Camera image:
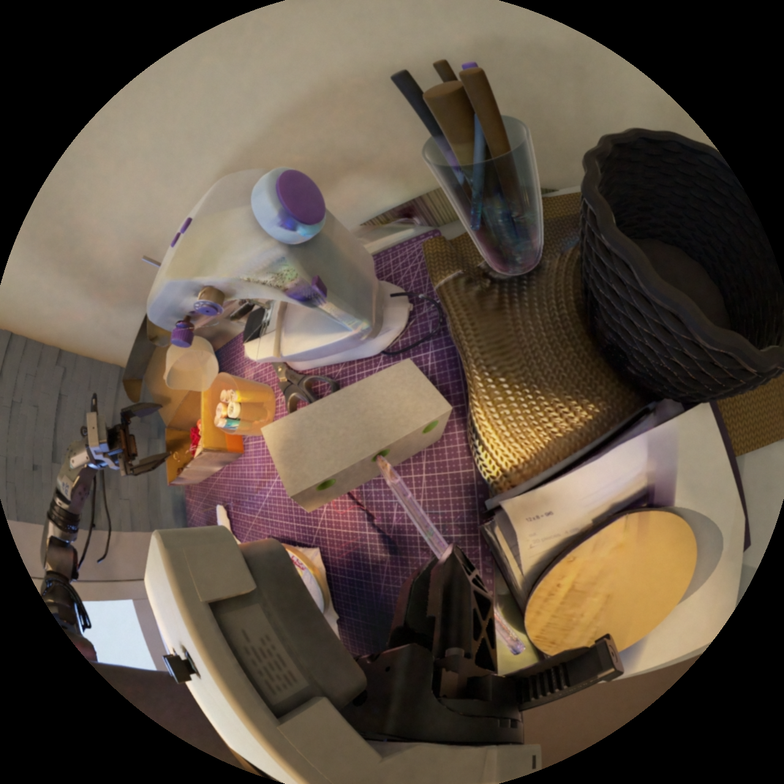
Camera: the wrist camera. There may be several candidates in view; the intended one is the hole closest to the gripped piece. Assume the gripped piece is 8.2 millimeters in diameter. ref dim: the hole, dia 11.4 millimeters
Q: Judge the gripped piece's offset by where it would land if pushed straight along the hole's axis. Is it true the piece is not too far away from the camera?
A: Yes

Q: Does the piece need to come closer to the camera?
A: No.

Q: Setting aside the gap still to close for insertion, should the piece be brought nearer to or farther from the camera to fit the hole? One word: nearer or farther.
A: farther

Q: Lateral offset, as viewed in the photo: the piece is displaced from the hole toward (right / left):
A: Left

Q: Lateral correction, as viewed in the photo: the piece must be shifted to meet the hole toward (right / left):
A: Right

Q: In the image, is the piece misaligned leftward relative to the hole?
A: Yes
